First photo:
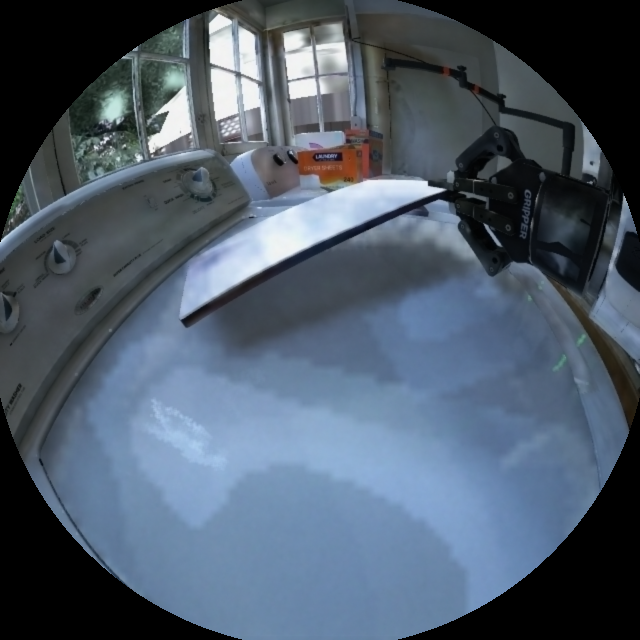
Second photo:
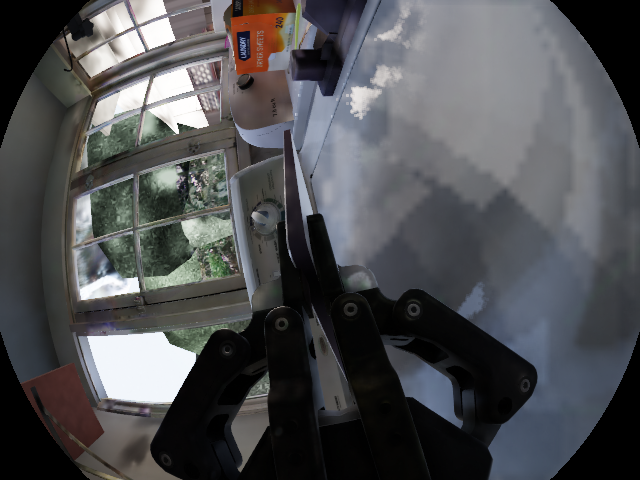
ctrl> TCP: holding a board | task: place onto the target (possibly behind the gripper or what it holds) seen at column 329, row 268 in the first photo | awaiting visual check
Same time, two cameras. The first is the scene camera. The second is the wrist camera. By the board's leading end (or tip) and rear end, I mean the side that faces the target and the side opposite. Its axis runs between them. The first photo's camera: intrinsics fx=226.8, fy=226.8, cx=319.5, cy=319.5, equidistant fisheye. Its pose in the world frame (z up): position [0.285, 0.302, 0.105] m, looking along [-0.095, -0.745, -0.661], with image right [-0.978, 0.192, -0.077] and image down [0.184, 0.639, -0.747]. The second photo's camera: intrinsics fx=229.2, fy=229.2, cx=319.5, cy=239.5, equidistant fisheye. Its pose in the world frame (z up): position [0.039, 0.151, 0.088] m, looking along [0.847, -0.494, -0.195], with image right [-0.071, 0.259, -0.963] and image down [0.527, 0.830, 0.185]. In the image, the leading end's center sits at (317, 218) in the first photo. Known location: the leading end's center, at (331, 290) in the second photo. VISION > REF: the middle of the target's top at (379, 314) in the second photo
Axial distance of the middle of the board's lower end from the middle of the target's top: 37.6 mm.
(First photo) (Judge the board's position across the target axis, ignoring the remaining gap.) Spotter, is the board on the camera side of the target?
No

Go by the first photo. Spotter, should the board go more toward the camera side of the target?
Yes

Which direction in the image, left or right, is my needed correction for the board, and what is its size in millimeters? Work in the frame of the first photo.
Right, 8.2 mm

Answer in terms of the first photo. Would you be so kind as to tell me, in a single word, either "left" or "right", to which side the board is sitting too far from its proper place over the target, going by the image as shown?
left

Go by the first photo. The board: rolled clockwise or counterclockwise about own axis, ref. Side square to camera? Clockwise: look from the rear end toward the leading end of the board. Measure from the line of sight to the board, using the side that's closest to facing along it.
counterclockwise

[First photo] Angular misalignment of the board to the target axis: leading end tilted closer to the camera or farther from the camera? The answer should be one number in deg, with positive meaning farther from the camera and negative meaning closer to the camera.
-1

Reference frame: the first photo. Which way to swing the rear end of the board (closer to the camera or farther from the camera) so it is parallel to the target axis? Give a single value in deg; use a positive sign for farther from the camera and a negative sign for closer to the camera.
-1

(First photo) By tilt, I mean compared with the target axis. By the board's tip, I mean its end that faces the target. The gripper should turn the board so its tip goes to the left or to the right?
So the tip goes to the left.

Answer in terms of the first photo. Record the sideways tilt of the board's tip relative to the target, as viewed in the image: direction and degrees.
Right, 13°
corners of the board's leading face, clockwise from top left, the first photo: (192, 266), (370, 183), (464, 190), (183, 333)
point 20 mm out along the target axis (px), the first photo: (328, 248)
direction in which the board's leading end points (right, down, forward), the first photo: [0.30, 0.73, 0.62]
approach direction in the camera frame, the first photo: [0.08, 0.75, 0.66]
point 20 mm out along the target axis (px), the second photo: (360, 319)
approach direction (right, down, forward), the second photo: [0.96, -0.18, 0.20]
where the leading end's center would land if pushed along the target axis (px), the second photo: (366, 281)
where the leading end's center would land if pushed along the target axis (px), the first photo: (320, 252)
